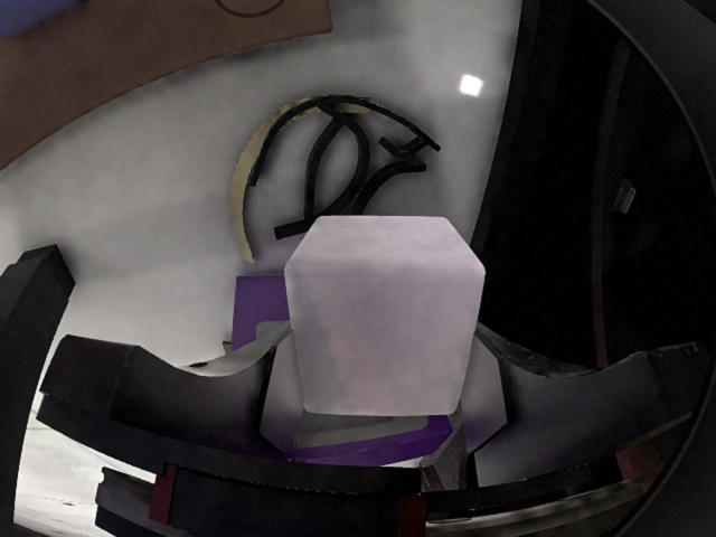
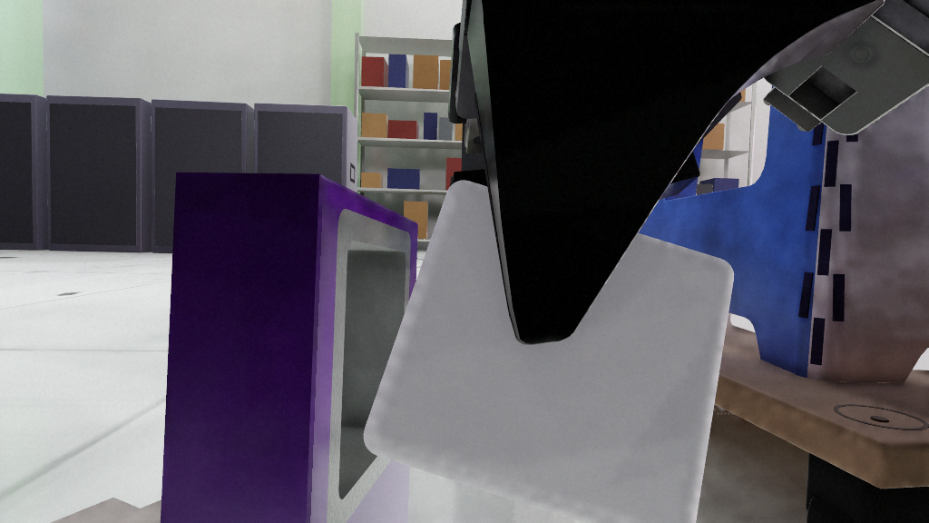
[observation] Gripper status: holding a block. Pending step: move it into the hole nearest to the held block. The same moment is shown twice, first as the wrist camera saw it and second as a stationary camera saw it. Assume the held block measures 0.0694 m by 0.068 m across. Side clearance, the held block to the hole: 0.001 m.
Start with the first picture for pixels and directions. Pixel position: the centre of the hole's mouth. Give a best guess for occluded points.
(334,372)

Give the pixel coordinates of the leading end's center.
(380,370)

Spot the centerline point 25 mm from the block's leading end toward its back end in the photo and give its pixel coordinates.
(381,331)

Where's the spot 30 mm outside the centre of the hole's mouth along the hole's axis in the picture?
(339,339)

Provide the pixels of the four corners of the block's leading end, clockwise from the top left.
(325,333), (434,334), (454,416), (305,414)

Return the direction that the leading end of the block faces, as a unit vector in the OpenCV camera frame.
[0.01, 0.92, 0.39]

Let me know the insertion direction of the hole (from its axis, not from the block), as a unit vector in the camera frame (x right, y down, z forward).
[-0.13, 0.79, 0.60]

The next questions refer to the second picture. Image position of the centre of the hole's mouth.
(379,352)

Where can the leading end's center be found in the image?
(412,324)

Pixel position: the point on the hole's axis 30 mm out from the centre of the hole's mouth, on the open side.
(469,356)

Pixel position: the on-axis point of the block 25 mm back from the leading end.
(495,351)

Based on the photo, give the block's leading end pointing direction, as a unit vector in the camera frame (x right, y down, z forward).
[-0.95, -0.30, 0.03]

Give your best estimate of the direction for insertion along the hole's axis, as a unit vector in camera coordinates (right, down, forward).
[-0.99, -0.03, 0.11]

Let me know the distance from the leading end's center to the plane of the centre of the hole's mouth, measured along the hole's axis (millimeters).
15.2

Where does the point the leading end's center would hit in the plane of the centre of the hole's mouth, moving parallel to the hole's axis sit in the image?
(361,322)

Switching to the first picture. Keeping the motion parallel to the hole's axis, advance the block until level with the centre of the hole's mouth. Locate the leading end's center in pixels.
(375,385)

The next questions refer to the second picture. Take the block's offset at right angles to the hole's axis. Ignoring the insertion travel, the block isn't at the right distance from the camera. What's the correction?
Move it farther from the camera.

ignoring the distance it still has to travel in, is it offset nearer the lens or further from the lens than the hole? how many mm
nearer the lens, 22.2 mm

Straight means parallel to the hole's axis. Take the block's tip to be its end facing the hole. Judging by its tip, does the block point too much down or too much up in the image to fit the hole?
up

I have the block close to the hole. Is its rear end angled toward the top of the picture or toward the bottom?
Bottom

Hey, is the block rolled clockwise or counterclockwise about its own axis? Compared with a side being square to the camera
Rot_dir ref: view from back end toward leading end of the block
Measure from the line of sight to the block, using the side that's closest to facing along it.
clockwise

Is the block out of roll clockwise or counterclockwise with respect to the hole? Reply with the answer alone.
clockwise

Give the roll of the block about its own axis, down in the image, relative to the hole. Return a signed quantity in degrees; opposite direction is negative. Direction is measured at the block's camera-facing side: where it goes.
-17

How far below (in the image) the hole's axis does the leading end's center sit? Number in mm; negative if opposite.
-8.8

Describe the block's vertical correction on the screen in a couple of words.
Move it down

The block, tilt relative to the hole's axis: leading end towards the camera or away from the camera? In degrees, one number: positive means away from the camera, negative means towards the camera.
-7

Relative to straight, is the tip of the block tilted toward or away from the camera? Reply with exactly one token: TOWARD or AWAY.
TOWARD
